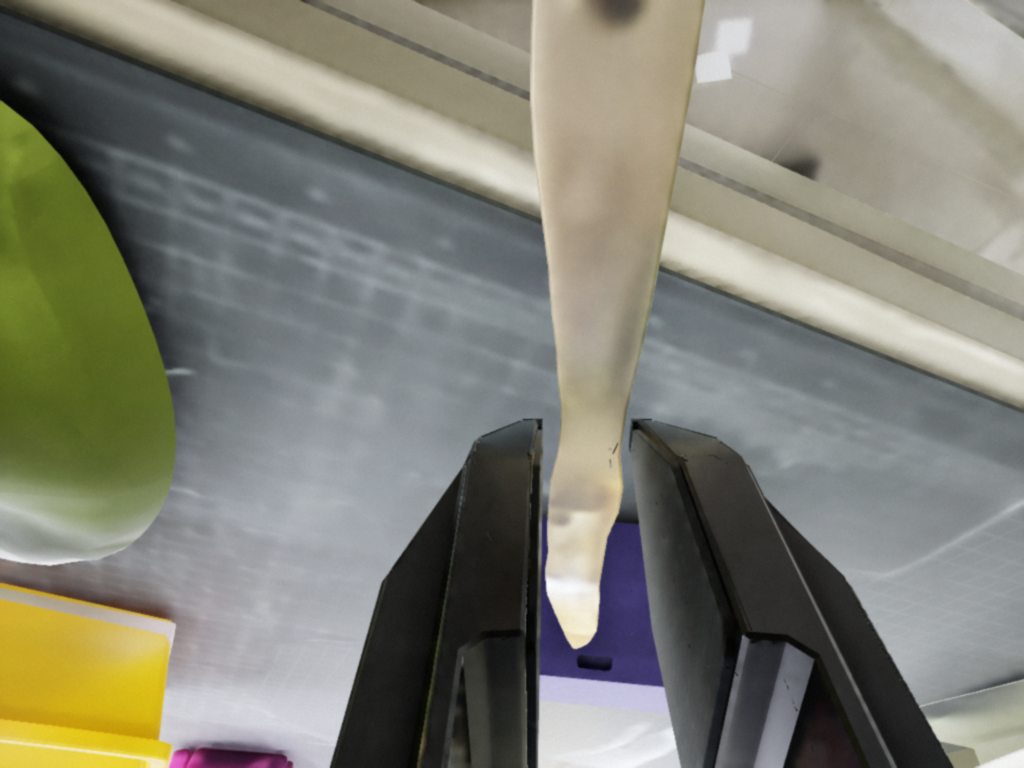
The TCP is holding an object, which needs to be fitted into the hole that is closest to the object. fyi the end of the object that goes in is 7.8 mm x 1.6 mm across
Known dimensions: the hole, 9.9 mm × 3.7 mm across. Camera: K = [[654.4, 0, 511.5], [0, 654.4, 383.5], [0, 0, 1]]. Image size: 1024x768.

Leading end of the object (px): (575, 647)
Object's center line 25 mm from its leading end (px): (579, 605)
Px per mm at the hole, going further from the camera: 3.7
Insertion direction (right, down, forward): [0.03, 0.66, 0.75]
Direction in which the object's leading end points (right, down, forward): [0.04, 0.67, 0.74]

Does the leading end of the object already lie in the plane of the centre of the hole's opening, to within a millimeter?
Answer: No
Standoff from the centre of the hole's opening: 0.020 m
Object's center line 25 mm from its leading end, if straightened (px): (581, 607)
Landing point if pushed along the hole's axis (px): (572, 674)

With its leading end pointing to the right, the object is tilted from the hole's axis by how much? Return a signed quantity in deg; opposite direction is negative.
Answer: 1.0

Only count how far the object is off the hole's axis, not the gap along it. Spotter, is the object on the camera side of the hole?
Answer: Yes

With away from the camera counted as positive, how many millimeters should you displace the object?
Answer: 4 mm

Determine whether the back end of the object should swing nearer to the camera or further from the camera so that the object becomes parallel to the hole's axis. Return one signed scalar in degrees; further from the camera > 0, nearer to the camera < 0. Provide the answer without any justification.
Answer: -0.7

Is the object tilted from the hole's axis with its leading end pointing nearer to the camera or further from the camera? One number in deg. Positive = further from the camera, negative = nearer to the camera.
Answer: -0.7

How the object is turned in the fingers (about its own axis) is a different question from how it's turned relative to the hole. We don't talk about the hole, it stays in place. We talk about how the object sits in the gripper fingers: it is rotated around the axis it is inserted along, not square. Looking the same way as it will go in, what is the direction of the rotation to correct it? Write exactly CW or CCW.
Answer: CCW

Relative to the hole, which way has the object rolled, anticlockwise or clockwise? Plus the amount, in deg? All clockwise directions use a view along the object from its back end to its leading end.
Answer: 2.6° clockwise
